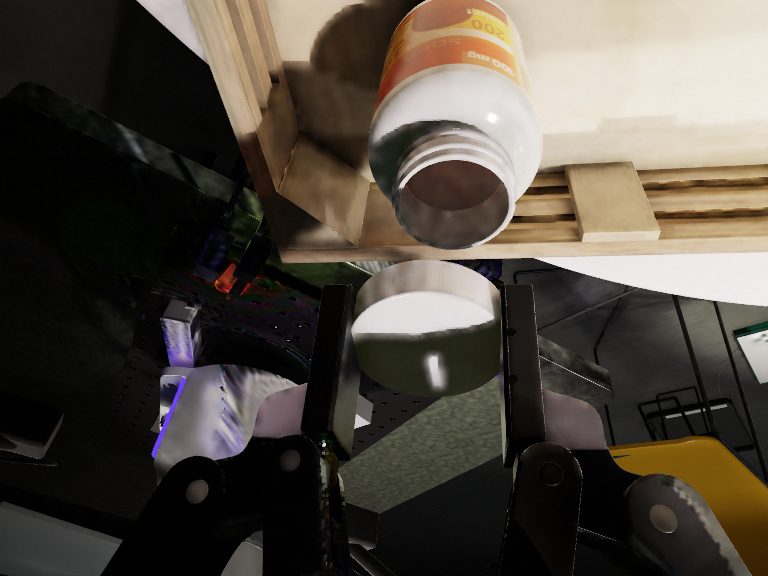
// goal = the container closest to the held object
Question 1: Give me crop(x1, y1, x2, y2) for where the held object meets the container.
crop(300, 110, 630, 440)
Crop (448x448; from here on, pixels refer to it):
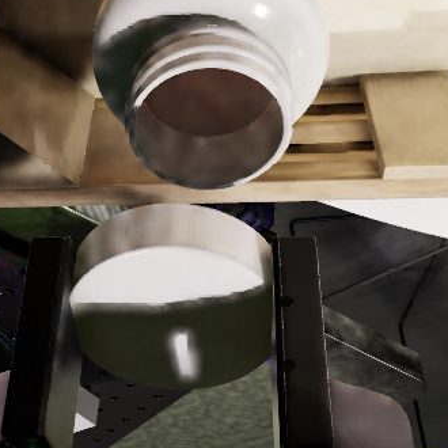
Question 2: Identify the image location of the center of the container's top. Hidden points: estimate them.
(208, 132)
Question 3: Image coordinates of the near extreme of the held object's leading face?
(175, 202)
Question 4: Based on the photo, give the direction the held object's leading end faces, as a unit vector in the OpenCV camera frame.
[0.11, -0.68, 0.73]
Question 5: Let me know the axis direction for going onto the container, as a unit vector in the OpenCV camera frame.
[0.09, -0.73, 0.67]
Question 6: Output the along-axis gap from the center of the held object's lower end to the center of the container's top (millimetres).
34 mm
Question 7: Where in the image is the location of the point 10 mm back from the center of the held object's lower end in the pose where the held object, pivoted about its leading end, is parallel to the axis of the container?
(174, 324)
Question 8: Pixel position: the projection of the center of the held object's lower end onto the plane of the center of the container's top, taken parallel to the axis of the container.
(180, 164)
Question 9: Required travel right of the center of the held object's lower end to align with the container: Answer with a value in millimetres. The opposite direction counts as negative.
6
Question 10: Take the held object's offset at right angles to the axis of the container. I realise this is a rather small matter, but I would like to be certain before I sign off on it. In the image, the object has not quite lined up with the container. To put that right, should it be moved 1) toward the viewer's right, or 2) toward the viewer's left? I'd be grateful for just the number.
1
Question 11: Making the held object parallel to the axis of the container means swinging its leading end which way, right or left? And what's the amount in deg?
Left, 1°
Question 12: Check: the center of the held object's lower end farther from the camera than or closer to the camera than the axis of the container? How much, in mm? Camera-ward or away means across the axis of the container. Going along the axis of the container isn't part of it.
Farther, 9 mm
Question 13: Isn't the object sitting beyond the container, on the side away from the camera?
Yes
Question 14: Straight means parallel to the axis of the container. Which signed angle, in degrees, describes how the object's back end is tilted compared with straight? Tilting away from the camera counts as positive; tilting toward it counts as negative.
-4°
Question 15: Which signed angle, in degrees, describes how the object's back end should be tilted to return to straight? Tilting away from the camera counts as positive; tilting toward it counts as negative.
+4°
